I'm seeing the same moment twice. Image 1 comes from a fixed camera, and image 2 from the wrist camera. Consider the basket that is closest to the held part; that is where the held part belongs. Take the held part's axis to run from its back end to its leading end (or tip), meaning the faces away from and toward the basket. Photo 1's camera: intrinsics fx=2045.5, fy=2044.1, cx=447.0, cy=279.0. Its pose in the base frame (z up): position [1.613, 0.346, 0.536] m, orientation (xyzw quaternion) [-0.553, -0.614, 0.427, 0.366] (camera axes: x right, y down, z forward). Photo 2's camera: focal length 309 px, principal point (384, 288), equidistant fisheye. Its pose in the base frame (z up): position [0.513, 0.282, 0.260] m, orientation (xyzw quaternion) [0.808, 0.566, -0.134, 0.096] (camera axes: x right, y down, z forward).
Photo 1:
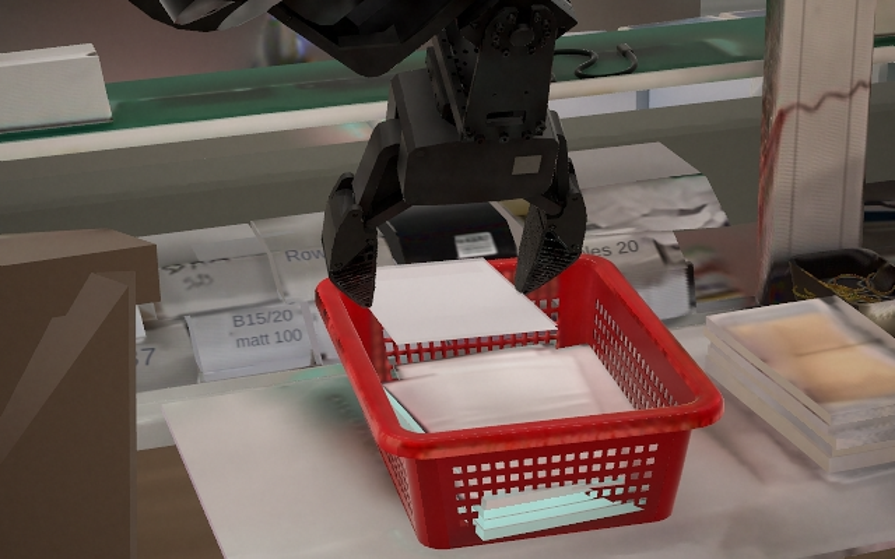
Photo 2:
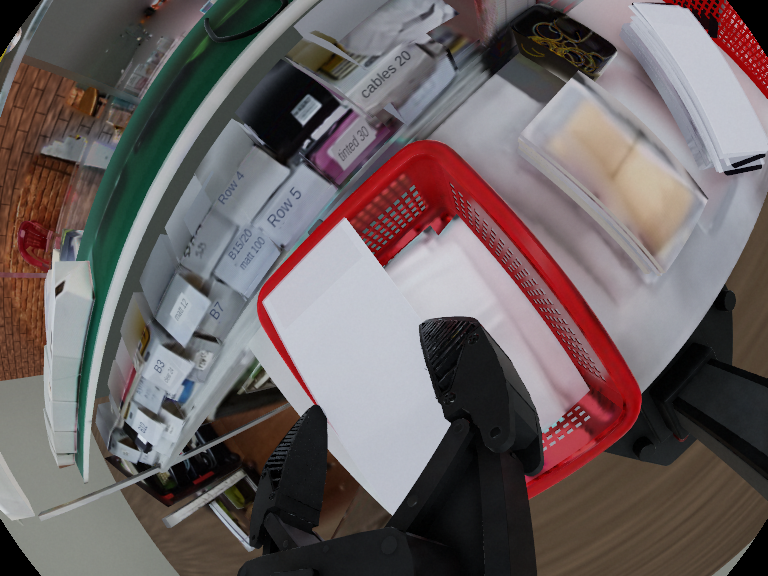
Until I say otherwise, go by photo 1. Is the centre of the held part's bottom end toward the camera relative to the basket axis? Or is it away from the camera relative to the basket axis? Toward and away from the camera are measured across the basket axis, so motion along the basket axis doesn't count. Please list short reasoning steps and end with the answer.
Photo 1: leading end at (443, 299), basket at (507, 338)
Photo 2: leading end at (368, 371), basket at (439, 363)
Let g be the gap along the axis, d the offset away from photo 1's camera, and s the offset to the right in photo 1
s ≈ -36.5 mm
In photo 1 it looks 22.8 mm out along the axis: 0.92 g + 0.39 d + 0.01 s = 22.8
In photo 2 it looks -32.1 mm across the axis (right is positive): -0.84 d + 0.55 s = -32.1
Solving: g = 19.1 mm, d = 14.3 mm
Answer: away

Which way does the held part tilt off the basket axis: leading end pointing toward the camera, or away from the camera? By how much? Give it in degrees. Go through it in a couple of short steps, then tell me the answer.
Leading end at (443, 299)
10 mm back along its center line: (442, 282)
If it were straight, that would be at (442, 283)
The difference has a component of 0.9 px away from the camera
At about 0.65 px/mm, that's 0.9 / 0.65 = 1.4 mm
Its back end leans asin(1.4 / 10) = 8° that way, so its leading end points toward the camera
Answer: toward, 8°

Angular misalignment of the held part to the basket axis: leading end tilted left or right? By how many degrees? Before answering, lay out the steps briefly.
Leading end at (443, 299)
10 mm back along its center line: (442, 282)
If it were straight, that would be at (442, 283)
The difference has a component of 0.3 px left
At about 1.75 px/mm, that's 0.3 / 1.75 = 0.2 mm
Its back end leans asin(0.2 / 10) = 1° that way, so its leading end points right
Answer: right, 1°

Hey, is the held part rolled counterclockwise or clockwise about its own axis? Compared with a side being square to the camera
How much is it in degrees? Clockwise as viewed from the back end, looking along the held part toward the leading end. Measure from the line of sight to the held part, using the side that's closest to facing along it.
counterclockwise, 12°

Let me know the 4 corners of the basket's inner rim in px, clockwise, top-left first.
(333, 284), (591, 257), (709, 400), (406, 437)

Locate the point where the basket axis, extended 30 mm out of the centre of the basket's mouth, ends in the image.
(507, 289)

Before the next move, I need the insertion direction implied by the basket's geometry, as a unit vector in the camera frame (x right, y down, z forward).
[0.02, 0.93, 0.37]

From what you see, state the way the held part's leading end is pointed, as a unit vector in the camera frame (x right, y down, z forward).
[0.04, 0.97, 0.23]

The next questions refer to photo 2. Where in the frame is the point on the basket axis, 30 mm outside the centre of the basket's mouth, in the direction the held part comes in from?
(431, 376)

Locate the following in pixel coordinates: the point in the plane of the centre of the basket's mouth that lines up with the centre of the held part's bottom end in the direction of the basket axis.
(379, 364)

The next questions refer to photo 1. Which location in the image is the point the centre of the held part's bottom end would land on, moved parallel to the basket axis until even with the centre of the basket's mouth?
(444, 329)

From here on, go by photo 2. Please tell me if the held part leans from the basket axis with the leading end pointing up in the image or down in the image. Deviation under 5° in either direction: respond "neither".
down

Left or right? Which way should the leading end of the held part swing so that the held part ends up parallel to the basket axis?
left

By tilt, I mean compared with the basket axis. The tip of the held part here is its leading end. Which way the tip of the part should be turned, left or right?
It should be turned to the left.
